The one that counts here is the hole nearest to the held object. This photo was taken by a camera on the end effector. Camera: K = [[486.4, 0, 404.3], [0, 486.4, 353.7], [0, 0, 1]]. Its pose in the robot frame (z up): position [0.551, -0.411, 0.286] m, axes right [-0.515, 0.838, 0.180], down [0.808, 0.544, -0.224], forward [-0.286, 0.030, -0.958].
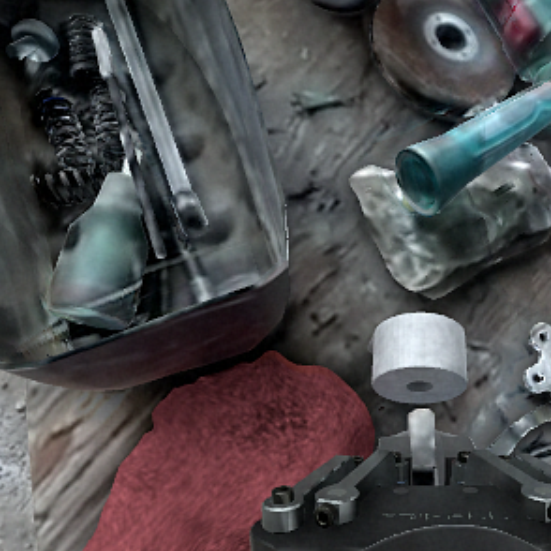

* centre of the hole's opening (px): (419, 386)
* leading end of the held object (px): (421, 411)
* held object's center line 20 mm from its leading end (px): (422, 452)
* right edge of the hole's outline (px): (433, 386)
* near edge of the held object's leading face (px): (421, 407)
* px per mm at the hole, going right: 2.0
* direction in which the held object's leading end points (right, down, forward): [-0.01, -0.91, 0.42]
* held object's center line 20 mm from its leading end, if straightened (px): (421, 452)
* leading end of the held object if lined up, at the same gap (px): (419, 414)
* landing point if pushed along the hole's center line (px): (421, 384)
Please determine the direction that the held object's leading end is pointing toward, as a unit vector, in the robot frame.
[-0.85, -0.49, -0.20]
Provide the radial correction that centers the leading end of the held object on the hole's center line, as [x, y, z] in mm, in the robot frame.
[0.7, 0.4, -3.3]
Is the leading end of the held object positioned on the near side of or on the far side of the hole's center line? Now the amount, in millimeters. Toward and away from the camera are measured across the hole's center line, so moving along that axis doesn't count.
Hard to tell from this view: probably between 12.0 mm to the near side and 2.0 mm to the near side. A closer look or another angle would help.
